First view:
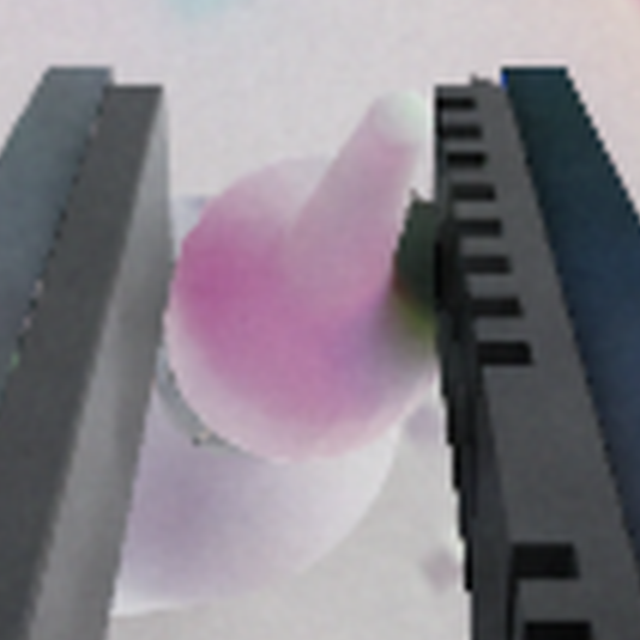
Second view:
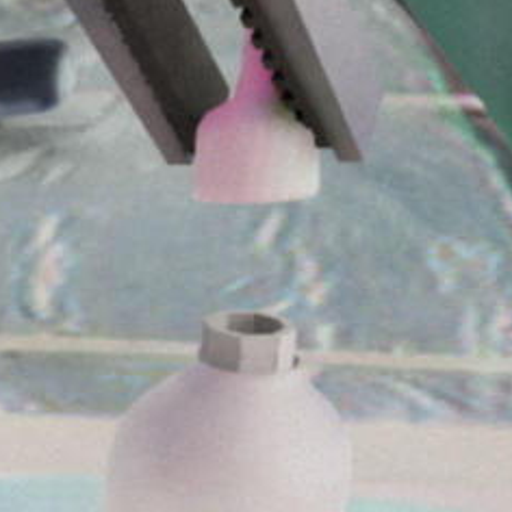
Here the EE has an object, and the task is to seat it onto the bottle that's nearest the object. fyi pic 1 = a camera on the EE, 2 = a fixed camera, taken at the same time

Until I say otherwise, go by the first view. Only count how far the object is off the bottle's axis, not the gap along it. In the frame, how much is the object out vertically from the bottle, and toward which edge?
2.3 mm, toward the bottom edge

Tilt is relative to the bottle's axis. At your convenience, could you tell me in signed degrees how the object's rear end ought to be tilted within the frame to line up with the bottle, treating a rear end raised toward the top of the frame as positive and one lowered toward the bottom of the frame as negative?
-3°

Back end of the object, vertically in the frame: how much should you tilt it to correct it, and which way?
3°, down

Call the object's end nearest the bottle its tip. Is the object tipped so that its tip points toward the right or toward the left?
Its tip points toward the right.

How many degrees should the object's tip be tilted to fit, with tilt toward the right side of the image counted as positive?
-4°

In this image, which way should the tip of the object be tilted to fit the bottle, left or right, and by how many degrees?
Left, 4 degrees
